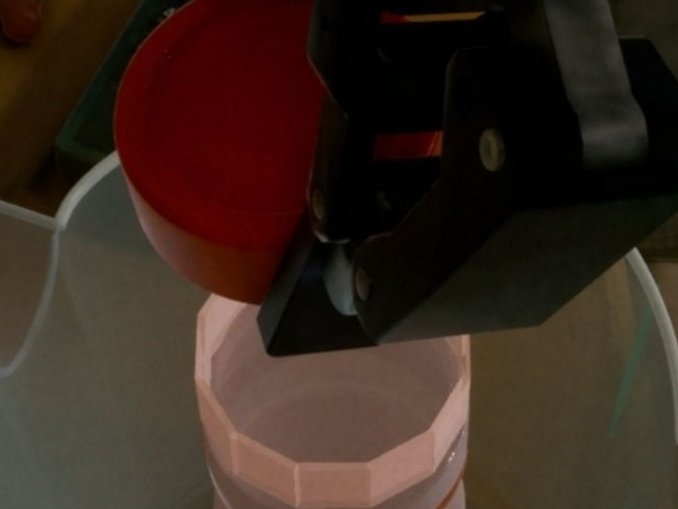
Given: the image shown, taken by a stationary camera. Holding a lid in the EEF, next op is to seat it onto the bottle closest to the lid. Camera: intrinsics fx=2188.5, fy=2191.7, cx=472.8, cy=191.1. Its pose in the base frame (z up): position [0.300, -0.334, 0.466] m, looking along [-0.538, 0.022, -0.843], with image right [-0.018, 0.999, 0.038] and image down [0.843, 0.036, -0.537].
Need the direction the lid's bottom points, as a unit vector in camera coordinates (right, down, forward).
[0.06, 0.54, 0.84]
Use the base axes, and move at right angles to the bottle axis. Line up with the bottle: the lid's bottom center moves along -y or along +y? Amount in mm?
+y, 7.4 mm
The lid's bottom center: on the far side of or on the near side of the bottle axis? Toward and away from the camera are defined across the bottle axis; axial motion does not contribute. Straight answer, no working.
Far side
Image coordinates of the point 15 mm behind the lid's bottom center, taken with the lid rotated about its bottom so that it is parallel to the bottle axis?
(291, 118)
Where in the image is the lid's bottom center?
(293, 168)
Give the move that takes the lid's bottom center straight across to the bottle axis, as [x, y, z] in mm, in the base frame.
[21.1, 7.4, 0.0]
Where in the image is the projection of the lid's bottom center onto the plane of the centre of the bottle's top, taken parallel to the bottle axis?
(297, 238)
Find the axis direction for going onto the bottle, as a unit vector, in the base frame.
[0.00, 0.00, -1.00]
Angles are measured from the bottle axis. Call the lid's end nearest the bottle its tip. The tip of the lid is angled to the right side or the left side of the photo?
It is angled to the right side.
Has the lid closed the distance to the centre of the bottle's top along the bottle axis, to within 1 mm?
No
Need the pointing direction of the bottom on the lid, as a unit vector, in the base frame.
[0.00, 0.10, -1.00]
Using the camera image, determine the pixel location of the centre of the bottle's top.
(333, 344)
